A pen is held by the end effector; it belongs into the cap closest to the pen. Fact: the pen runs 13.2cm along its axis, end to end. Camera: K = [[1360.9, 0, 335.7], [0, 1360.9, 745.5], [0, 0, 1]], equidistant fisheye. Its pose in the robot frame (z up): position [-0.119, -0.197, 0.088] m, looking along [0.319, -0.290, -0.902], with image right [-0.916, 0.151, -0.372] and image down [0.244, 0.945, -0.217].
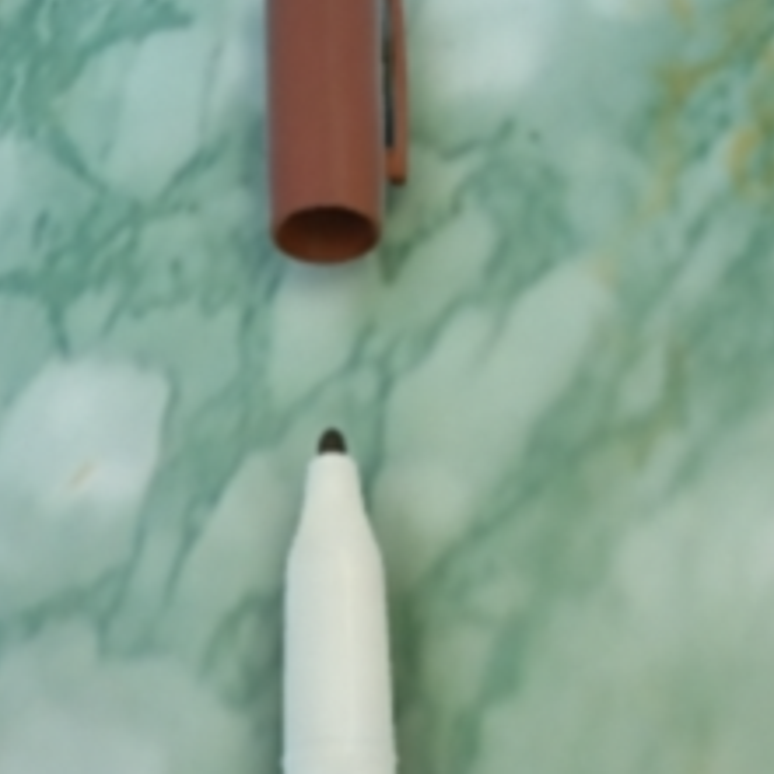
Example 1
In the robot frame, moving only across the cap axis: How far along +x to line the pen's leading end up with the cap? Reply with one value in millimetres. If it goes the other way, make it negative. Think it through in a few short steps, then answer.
Move right ≈ -0.2 mm, along [-0.92, 0.14, -0.37]
Move farther from the camera ≈ 0.4 mm, along [0.36, -0.07, -0.93]
x: -0.2 × -0.92 + 0.4 × 0.36 = 0.3 mm
Answer: +0.3

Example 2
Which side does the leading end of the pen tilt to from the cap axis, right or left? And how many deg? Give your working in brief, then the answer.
Leading end at [331, 429]
20 mm back along its center line: [336, 644]
If it were straight, that would be at [335, 647]
The difference has a component of 1.3 px right
At about 12.23 px/mm, that's 1.3 / 12.23 = 0.1 mm
Its rear end leans asin(0.1 / 20) = 0° that way
Answer: 0°

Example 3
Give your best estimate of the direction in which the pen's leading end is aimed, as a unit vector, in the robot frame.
[-0.13, -0.99, -0.03]

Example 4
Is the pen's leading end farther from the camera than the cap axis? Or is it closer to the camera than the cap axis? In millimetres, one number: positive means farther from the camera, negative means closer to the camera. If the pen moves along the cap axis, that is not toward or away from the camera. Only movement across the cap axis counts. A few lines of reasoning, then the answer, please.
Leading end at [331, 429], cap at [326, 235]
Gap along the axis ≈ 20.8 mm
Pushed straight in, it lands at [328, 233]
Its miss has a component of 2.1 px closer to the camera
Scale that way ≈ 5.96 px/mm
Offset = 2.1 / 5.96 = 0.4 mm
Answer: -0.4

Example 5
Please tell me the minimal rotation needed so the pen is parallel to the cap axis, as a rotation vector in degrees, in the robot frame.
[-2, 0, -1]
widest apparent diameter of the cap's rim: 100 px
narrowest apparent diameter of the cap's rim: 55 px
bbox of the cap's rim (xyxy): [276, 207, 376, 262]
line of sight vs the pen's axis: 61°
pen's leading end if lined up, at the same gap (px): [329, 431]
